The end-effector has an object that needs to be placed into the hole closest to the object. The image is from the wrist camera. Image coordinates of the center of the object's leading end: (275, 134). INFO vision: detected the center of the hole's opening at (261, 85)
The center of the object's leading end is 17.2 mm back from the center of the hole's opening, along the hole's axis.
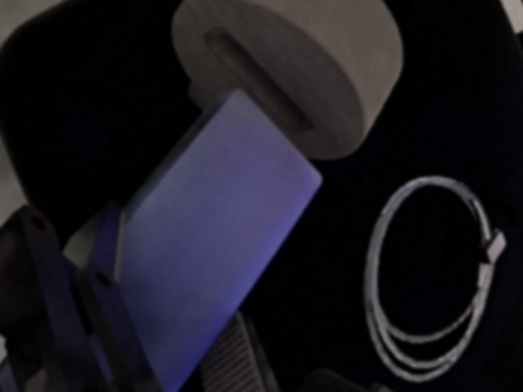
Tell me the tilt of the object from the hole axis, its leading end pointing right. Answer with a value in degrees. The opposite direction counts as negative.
+2
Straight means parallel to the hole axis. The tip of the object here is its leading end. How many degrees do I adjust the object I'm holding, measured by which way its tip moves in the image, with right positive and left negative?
-2°
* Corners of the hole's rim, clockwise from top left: (205, 42), (225, 30), (318, 129), (293, 134)
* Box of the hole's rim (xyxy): [205, 30, 318, 134]
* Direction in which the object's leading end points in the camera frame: [0.54, -0.69, 0.48]
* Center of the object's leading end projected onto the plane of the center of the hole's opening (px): (295, 105)
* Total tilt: 2°
